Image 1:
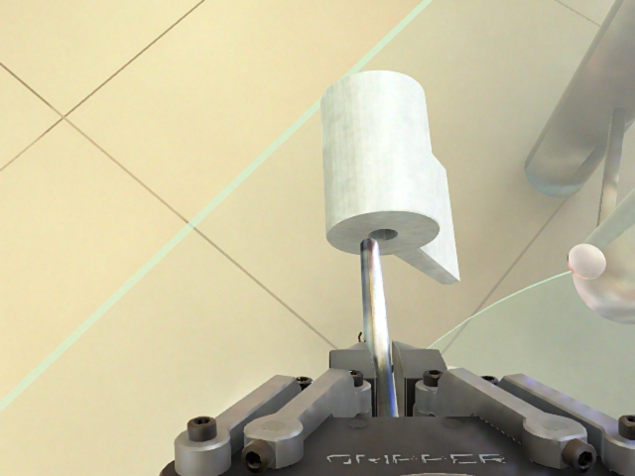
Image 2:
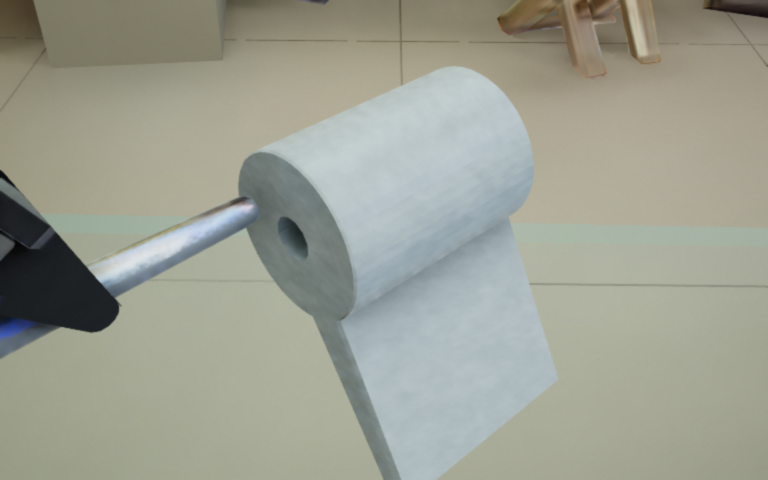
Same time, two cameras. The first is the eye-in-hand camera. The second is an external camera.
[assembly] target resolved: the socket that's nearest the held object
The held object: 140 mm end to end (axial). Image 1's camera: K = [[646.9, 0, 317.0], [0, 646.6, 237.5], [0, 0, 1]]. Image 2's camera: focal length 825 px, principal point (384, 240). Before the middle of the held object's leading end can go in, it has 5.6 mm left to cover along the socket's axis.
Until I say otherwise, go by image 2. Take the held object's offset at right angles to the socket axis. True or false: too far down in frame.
False
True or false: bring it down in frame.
True
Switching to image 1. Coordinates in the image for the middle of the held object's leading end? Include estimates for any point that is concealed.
(368, 239)
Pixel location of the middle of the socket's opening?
(383, 234)
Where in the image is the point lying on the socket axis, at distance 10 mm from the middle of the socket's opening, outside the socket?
(384, 258)
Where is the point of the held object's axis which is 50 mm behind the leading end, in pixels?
(378, 373)
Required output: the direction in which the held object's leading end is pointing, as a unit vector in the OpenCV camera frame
[-0.04, -0.92, 0.39]
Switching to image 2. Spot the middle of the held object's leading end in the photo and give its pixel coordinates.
(253, 206)
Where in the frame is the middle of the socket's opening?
(292, 238)
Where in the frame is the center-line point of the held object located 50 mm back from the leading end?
(47, 307)
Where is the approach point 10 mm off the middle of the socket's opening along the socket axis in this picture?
(258, 257)
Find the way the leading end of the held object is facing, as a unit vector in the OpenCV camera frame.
[0.73, -0.42, 0.54]
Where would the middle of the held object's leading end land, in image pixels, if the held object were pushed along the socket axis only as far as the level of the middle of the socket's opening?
(273, 196)
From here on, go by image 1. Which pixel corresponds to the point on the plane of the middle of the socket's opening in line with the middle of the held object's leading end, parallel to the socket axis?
(367, 226)
